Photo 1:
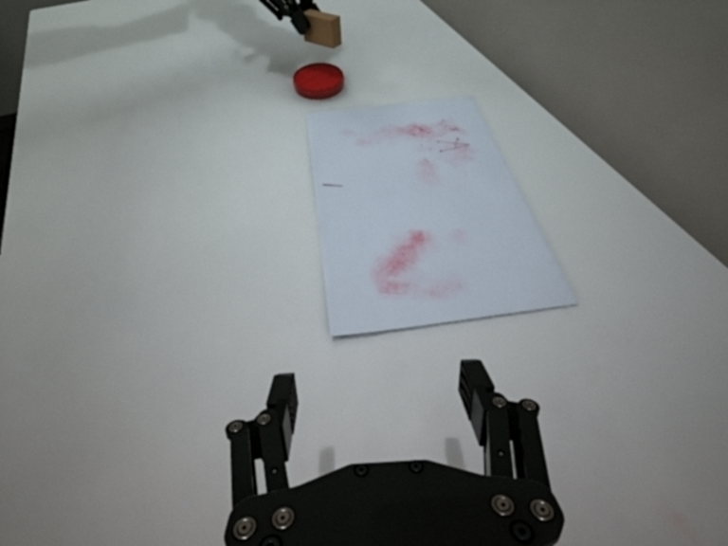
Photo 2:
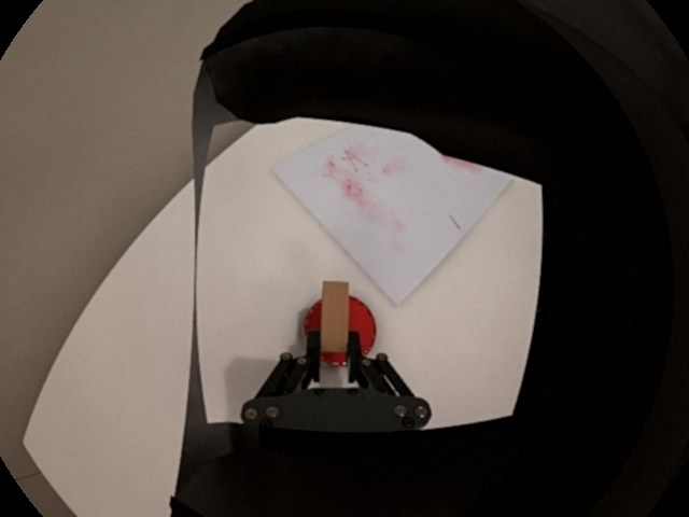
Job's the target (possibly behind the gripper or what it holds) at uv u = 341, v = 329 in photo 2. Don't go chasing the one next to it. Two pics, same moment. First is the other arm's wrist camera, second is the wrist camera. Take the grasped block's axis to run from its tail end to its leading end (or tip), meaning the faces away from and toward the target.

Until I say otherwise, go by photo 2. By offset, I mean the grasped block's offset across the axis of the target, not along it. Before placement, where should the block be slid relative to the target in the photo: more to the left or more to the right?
It should be slid more to the right.
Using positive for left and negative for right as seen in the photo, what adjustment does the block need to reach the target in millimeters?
-12.4 mm
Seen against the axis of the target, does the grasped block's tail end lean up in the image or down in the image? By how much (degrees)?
3.5° down
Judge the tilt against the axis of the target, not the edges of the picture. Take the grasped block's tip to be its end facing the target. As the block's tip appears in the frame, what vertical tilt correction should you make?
Tip tilted down
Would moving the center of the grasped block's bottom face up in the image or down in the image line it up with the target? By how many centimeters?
0.29 cm down
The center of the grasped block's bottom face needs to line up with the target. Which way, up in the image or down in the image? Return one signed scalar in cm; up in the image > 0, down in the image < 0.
-0.29
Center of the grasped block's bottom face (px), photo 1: (322, 42)
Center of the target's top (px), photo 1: (318, 76)
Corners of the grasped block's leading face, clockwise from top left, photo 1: (304, 41), (313, 36), (342, 44), (333, 48)
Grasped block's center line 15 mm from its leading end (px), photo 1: (321, 28)
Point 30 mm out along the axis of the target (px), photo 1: (315, 52)
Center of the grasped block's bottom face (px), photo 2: (332, 320)
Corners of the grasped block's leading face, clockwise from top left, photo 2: (322, 289), (345, 290), (343, 351), (320, 350)
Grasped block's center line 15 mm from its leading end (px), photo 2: (333, 318)
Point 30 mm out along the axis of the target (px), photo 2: (347, 325)
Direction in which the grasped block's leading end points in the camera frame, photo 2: [-0.09, 0.30, 0.95]
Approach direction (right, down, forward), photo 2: [-0.18, 0.35, 0.92]
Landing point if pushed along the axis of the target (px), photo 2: (326, 325)
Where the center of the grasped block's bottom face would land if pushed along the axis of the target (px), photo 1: (326, 72)
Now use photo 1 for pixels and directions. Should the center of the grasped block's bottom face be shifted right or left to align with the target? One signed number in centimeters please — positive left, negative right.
1.03
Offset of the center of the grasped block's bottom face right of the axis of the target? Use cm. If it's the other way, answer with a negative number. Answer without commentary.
1.03
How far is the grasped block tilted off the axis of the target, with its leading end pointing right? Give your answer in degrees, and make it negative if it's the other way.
-0.8
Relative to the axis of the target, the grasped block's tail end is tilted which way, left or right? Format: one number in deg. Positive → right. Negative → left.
0.8
